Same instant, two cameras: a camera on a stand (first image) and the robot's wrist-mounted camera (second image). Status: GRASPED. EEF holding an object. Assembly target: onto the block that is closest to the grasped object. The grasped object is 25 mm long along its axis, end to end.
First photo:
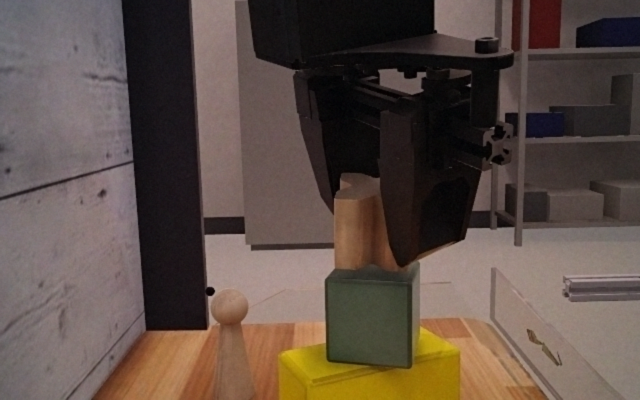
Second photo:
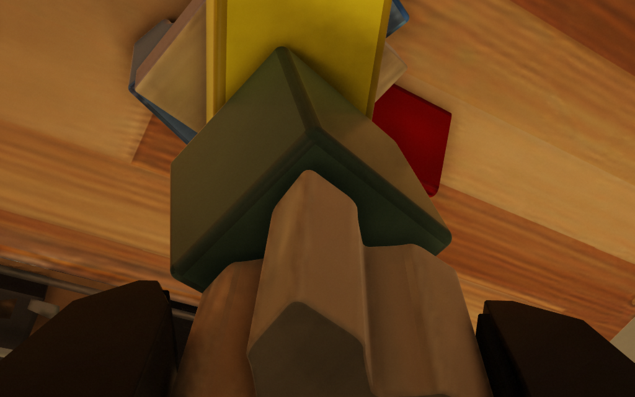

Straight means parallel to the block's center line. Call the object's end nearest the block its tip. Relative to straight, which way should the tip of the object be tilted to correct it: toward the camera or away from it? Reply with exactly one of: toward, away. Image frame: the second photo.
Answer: toward
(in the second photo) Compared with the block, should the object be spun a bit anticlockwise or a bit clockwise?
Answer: clockwise
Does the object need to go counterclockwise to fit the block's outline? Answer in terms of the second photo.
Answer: No
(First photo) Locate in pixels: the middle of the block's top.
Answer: x=374, y=268
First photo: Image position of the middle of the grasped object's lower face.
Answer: x=373, y=253
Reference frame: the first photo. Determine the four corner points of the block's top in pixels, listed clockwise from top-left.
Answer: x=342, y=255, x=420, y=259, x=412, y=282, x=323, y=278
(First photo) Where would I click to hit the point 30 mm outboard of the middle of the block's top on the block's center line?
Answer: x=373, y=182
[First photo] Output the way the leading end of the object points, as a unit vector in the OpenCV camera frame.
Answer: [0.02, 0.92, 0.39]
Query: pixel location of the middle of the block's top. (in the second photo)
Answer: x=317, y=260
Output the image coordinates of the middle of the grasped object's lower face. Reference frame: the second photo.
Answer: x=326, y=284
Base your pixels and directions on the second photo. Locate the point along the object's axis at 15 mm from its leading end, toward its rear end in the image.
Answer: x=324, y=366
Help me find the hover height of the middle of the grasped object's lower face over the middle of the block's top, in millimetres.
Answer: 5.3 mm
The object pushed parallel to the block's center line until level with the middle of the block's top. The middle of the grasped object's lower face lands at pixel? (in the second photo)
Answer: x=318, y=258
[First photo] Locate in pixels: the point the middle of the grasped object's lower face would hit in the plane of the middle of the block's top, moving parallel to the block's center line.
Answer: x=373, y=268
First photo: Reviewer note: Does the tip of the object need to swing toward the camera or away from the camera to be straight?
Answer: The tip needs to swing 14° toward the camera.
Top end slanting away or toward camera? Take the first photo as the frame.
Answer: toward
